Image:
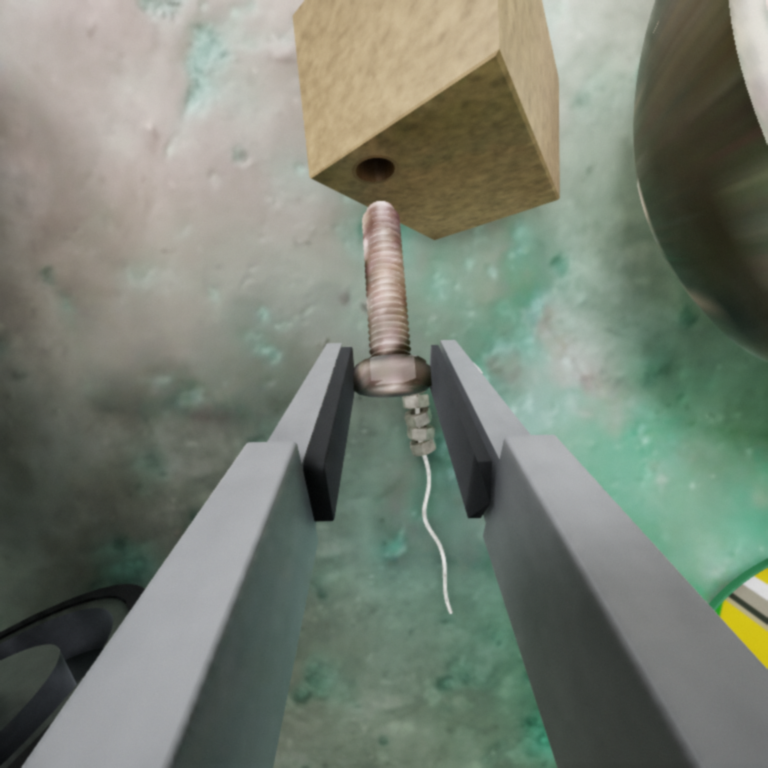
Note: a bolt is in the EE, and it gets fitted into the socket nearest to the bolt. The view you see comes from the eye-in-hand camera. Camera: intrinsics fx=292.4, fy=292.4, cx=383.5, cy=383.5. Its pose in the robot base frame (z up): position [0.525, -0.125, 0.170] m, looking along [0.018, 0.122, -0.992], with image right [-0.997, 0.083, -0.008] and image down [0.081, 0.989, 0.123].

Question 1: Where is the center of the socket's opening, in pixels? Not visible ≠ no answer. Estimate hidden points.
(375, 170)
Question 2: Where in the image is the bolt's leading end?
(380, 212)
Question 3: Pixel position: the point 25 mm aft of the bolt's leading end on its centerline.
(385, 284)
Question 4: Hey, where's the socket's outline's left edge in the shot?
(355, 172)
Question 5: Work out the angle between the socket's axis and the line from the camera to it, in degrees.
60.9
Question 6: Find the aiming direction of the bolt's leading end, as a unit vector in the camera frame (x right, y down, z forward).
[-0.06, -0.97, 0.22]
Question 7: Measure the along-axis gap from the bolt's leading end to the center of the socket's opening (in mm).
14.3
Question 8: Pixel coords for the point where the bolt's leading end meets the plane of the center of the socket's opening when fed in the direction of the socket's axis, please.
(376, 163)
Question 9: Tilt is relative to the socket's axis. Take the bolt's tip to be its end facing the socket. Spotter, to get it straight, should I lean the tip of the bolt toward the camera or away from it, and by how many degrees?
Toward the camera, 19.6°
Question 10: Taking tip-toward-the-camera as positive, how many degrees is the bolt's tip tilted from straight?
-19.6 degrees
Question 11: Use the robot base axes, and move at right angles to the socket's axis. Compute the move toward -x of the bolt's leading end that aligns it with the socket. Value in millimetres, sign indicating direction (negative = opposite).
-0.5
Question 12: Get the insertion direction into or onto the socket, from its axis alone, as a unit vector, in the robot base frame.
[0.00, -1.00, 0.00]
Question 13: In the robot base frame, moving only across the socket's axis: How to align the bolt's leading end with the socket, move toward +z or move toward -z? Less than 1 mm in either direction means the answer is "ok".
-z
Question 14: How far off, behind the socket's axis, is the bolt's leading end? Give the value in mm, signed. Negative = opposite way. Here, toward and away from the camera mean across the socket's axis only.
-3.5
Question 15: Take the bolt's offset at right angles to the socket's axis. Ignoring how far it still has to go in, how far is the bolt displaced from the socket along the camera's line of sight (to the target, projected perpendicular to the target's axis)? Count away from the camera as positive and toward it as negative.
-3.5 mm
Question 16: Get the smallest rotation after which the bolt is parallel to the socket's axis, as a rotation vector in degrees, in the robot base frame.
[-20, 0, 1]
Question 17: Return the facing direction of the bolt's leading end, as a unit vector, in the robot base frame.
[-0.01, -0.94, -0.34]
